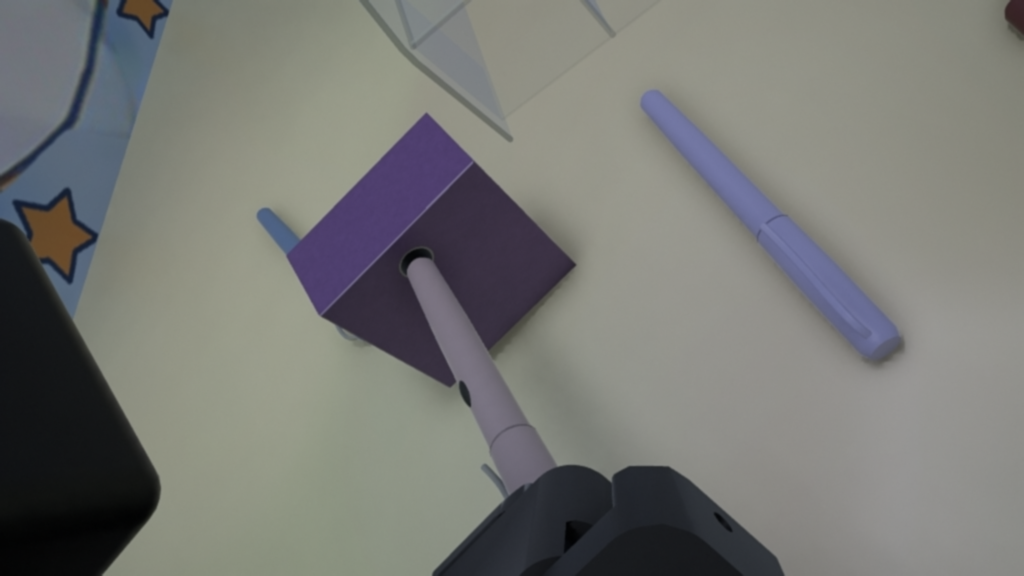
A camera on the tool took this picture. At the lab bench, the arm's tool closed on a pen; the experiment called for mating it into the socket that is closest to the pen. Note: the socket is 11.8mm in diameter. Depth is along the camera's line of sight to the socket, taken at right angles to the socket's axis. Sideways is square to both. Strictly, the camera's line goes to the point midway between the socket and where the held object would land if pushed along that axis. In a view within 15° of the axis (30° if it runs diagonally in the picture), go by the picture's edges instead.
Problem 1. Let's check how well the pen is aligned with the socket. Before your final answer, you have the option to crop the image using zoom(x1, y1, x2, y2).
zoom(370, 190, 510, 330)
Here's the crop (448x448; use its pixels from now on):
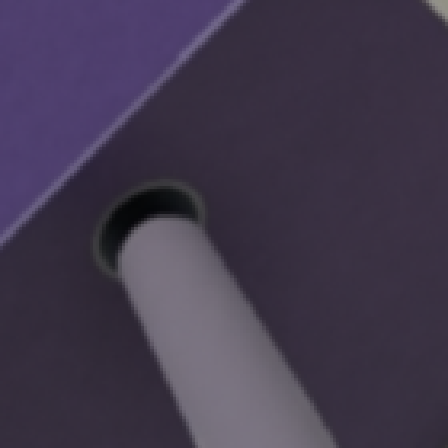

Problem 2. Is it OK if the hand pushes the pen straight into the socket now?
No. Tilt the pen's rear end 5 deg to the right and 9 deg away from the viewer, pivoting on its leading end. Move the pen 5 mm away from the viewer. Then guide it straight in.

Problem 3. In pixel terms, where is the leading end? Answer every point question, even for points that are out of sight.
x=159, y=247

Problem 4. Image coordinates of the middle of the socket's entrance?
x=149, y=231

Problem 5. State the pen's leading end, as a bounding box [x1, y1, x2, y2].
[115, 209, 201, 284]

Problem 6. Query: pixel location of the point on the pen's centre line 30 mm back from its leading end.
x=246, y=411

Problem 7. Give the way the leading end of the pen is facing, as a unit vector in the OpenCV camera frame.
[-0.37, -0.55, 0.75]

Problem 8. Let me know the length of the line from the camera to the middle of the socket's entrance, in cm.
26.7 cm

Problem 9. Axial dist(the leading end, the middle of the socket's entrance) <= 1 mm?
No

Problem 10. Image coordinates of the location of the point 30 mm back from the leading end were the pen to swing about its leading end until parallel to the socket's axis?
x=289, y=423

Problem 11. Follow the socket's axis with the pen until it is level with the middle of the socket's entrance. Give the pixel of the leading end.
x=129, y=206
